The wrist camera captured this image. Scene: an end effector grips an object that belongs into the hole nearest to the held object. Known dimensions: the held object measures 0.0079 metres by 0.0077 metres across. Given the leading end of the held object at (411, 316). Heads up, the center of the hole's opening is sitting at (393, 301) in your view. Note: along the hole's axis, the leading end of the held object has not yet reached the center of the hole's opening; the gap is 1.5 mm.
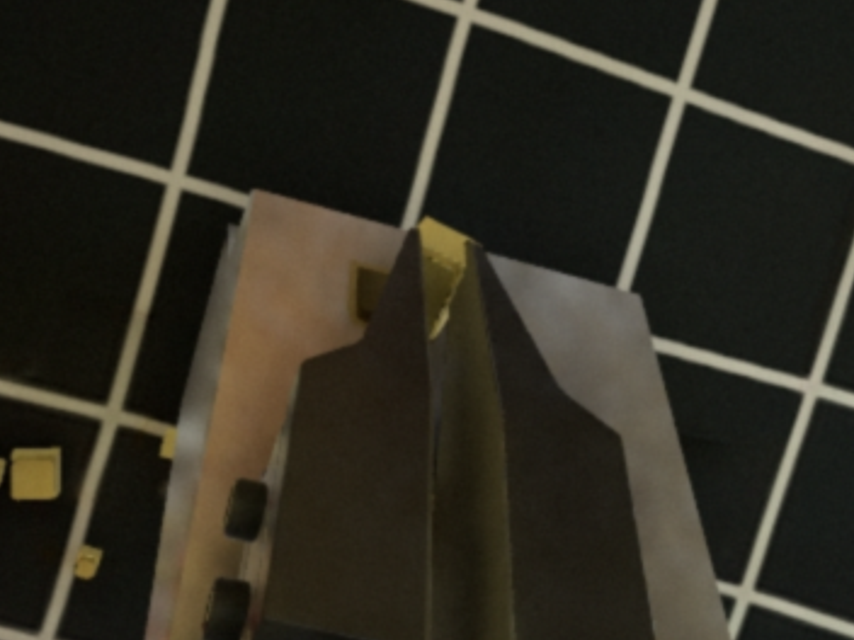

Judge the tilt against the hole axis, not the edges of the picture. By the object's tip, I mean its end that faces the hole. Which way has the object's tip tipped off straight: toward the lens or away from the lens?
Toward the lens, by 4.9°.
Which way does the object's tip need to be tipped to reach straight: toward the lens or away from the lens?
Away from the lens, by 4.9°.
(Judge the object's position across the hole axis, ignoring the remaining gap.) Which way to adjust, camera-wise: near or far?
Far.
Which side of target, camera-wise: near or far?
Near.
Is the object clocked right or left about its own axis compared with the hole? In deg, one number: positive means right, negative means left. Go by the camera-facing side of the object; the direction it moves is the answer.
-24.2
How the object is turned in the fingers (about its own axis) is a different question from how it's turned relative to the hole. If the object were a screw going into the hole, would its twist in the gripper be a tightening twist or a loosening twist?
It would be a tightening twist of 21.9 degrees.
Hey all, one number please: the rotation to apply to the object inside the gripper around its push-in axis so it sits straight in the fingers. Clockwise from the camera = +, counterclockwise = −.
-21.9°
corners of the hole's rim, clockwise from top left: (357, 265), (429, 285), (430, 338), (354, 319)
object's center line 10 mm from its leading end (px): (439, 253)
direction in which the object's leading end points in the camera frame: [-0.32, 0.83, 0.47]
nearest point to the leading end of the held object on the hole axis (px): (397, 293)
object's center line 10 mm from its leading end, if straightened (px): (439, 258)
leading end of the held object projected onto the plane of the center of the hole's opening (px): (408, 324)
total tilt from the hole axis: 5.1 degrees
